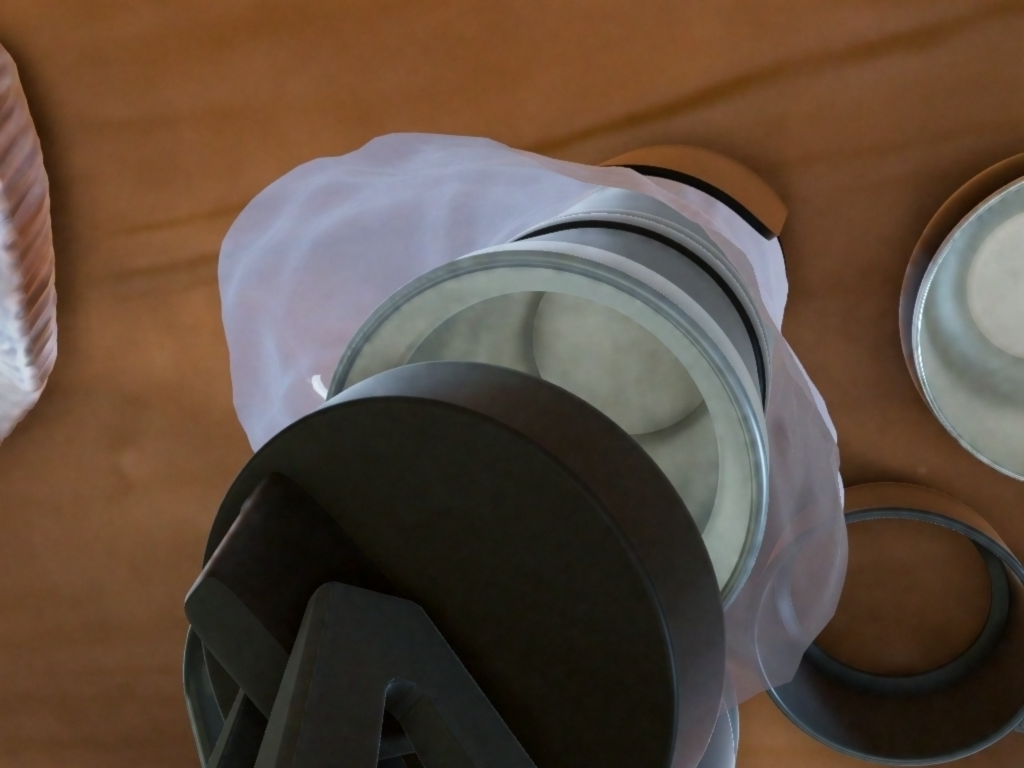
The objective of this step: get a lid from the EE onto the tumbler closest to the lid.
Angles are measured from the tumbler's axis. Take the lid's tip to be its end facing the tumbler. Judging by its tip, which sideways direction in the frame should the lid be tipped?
Left
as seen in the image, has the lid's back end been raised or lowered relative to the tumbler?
it's been raised.
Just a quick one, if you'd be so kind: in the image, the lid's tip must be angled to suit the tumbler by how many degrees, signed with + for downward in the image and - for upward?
-6.4°
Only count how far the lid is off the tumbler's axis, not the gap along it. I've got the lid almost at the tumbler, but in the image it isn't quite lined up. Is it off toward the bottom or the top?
bottom
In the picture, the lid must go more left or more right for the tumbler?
More right
